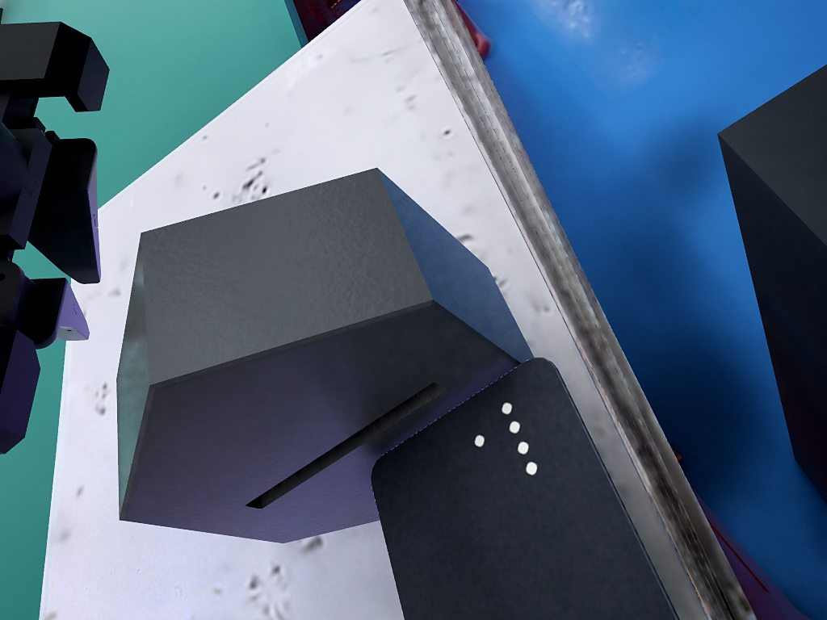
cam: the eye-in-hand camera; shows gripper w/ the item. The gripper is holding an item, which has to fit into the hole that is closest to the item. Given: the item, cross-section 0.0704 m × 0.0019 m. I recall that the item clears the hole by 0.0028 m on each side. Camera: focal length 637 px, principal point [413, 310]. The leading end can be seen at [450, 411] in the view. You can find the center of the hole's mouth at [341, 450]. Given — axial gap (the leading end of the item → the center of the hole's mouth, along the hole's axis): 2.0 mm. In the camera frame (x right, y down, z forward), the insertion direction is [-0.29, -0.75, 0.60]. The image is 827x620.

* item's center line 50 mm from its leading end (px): [510, 582]
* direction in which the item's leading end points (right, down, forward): [-0.27, -0.76, 0.59]
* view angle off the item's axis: 64 deg
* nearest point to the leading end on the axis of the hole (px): [342, 456]
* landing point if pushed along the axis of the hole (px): [448, 405]
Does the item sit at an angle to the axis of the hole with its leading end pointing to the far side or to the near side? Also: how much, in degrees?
near side, 1 deg
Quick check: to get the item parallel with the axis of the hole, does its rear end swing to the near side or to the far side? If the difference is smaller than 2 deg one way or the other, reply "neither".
neither
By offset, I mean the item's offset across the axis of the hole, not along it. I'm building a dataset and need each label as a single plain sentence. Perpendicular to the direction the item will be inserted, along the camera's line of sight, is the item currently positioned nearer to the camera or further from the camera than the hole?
It is positioned nearer to the camera.
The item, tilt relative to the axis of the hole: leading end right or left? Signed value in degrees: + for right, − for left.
2
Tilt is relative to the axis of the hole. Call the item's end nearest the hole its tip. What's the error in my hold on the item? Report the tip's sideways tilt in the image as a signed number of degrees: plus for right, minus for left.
2°
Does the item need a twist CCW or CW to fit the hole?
It needs a 6° twist CW.
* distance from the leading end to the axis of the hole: 35 mm
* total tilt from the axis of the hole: 2 deg
